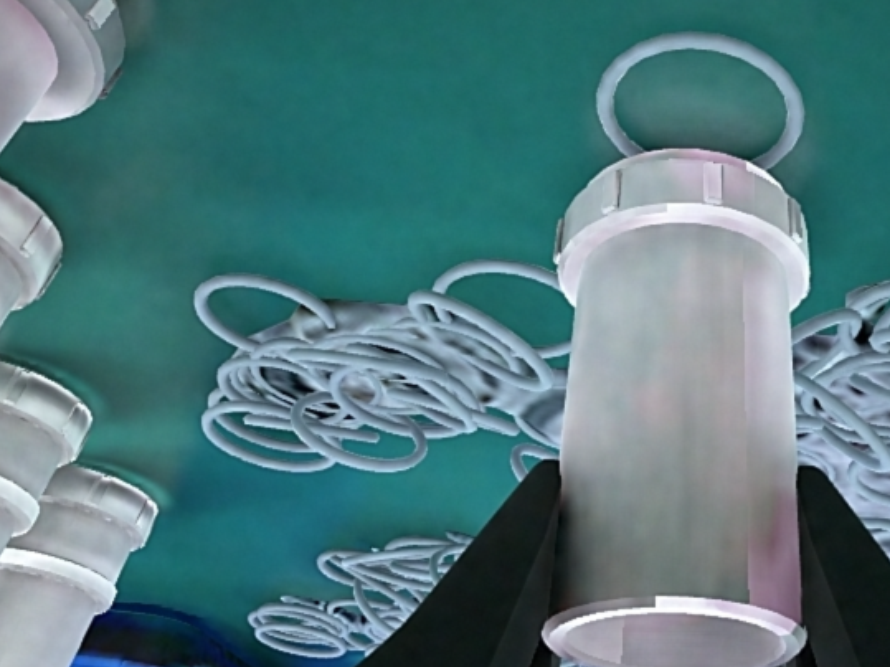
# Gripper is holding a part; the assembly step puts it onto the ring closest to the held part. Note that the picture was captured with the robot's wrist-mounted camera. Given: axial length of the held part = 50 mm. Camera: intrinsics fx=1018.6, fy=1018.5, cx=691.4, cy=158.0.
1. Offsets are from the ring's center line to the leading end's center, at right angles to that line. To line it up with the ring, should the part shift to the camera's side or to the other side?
the camera's side

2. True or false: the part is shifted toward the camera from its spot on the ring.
False

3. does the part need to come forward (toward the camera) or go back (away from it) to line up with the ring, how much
forward, 14.6 mm

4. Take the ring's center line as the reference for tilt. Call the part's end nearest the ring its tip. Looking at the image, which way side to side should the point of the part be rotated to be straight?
Right
